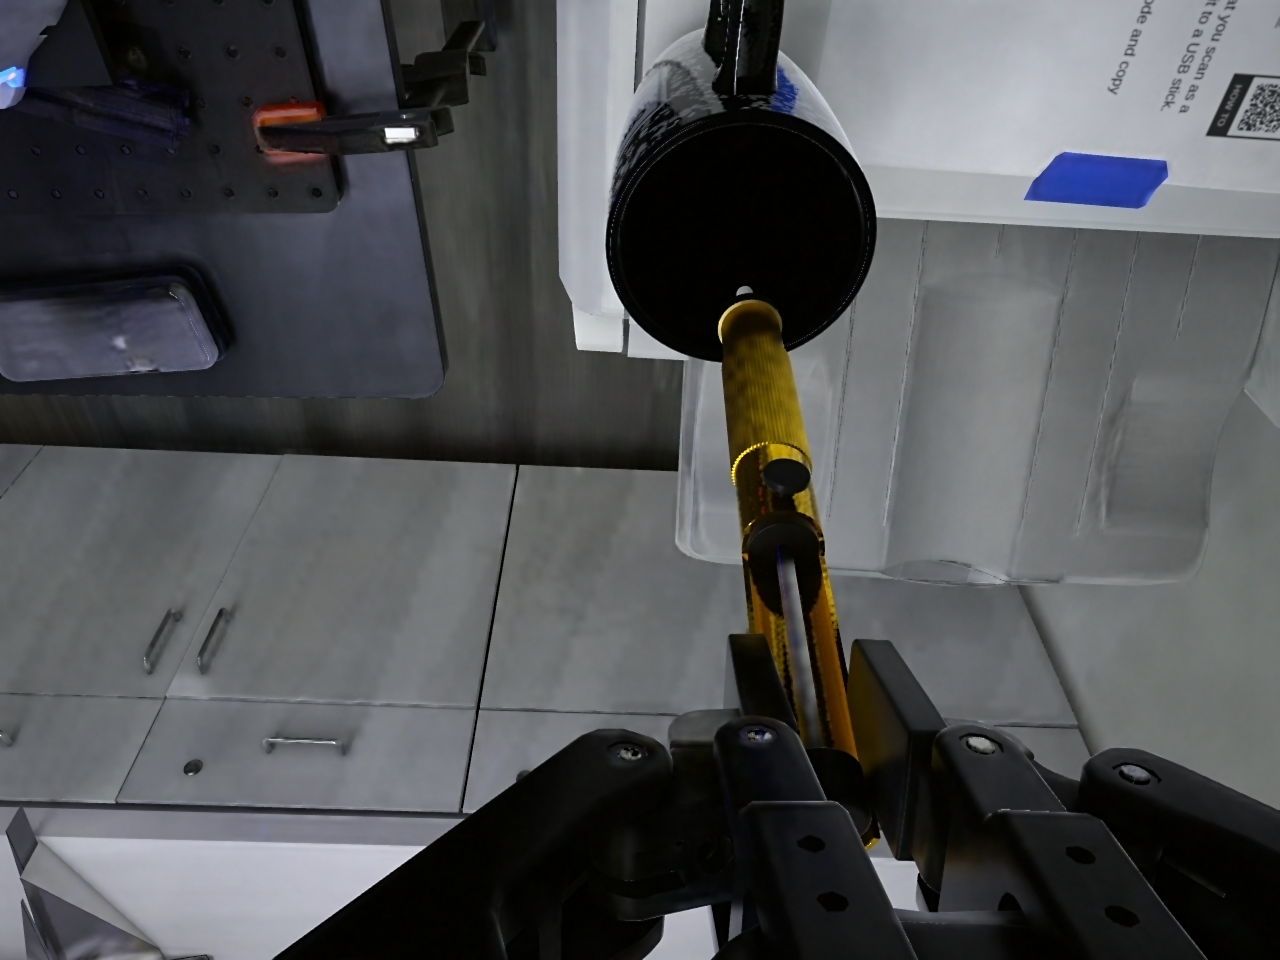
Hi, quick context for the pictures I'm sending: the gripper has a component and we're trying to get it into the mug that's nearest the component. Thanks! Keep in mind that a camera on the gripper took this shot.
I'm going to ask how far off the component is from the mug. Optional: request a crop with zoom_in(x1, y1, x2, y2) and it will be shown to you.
zoom_in(420, 110, 940, 630)
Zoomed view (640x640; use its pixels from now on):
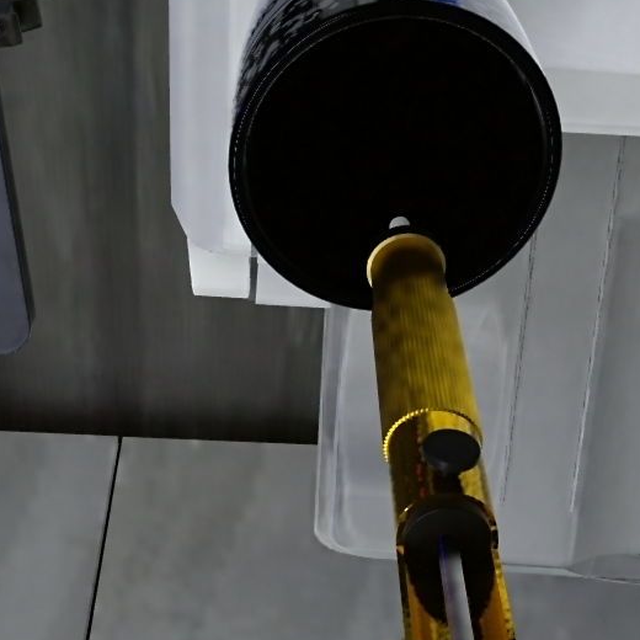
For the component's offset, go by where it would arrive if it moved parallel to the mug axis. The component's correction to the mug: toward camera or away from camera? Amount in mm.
Toward camera, 14.2 mm.
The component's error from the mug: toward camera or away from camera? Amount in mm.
Away from camera, 14.2 mm.
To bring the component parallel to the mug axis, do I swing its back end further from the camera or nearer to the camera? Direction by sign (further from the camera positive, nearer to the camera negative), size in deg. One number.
1
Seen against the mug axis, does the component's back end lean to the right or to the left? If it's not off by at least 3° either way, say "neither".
neither
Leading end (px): (399, 225)
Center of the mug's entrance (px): (393, 173)
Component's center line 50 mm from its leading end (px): (414, 325)
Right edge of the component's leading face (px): (409, 223)
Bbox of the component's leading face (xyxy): [389, 215, 409, 234]
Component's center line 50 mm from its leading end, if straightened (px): (416, 328)
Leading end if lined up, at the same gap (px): (394, 176)
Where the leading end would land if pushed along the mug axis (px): (398, 221)
